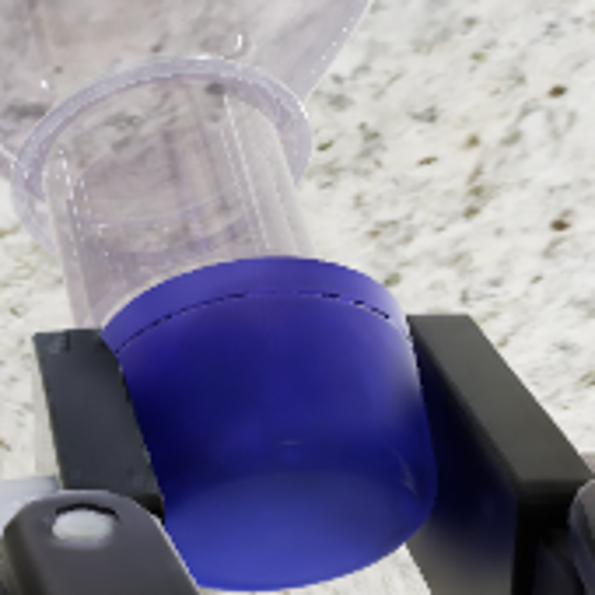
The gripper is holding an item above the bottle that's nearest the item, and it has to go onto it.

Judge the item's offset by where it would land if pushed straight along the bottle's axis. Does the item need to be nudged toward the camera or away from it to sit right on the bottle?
Away from it

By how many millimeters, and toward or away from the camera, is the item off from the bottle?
1.6 mm toward the camera.

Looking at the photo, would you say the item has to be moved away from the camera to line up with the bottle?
Yes

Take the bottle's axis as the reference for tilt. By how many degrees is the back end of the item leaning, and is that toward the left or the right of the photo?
5°, toward the left.

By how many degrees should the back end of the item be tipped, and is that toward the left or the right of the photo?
5°, toward the right.

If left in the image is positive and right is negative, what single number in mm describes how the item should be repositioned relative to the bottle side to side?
+3.3 mm

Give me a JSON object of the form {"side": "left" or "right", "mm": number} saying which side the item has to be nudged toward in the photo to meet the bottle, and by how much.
{"side": "left", "mm": 3.3}
